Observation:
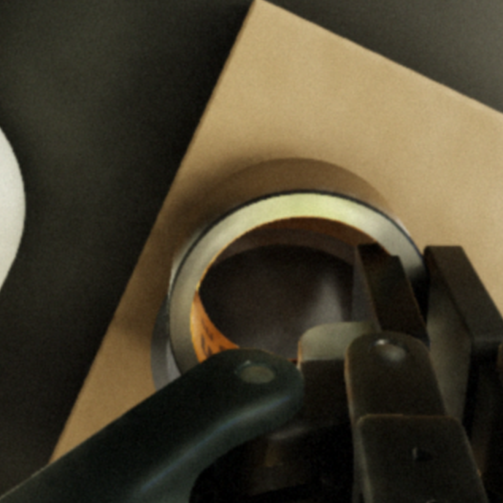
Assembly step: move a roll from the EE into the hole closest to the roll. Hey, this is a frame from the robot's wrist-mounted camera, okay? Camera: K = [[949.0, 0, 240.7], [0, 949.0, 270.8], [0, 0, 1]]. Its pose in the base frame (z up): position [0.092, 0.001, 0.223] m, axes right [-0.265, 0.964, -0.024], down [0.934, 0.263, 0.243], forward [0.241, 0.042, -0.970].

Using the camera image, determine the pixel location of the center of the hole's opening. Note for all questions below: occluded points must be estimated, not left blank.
(283, 358)

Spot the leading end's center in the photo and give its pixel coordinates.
(290, 272)

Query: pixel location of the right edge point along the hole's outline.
(400, 349)

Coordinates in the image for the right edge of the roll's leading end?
(409, 262)

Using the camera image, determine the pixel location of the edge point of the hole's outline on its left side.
(166, 367)

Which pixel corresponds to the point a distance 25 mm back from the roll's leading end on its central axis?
(298, 319)

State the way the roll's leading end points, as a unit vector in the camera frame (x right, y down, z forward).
[0.00, -0.33, 0.94]

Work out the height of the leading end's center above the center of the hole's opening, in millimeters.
4.8 mm

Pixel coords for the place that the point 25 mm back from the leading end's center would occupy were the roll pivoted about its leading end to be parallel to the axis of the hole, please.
(294, 307)

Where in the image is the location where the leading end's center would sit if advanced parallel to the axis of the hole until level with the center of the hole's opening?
(289, 266)

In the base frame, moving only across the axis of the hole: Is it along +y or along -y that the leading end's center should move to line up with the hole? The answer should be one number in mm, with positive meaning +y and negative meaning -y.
4.1

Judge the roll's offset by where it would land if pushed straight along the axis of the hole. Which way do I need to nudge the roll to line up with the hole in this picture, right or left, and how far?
Left, 2.9 mm

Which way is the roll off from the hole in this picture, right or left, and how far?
Right, 2.9 mm

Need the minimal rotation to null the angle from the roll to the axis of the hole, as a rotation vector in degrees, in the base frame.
[3, -4, 0]

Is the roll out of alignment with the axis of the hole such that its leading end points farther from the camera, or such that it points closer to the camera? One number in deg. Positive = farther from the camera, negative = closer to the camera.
-5

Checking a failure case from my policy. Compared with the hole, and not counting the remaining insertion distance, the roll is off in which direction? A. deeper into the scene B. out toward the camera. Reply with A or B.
B

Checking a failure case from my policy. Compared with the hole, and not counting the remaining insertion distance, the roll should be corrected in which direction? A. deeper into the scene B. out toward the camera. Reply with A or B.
A

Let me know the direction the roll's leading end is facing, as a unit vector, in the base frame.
[-0.08, -0.05, -1.00]

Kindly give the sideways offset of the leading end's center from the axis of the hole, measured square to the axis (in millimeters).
19.8 mm
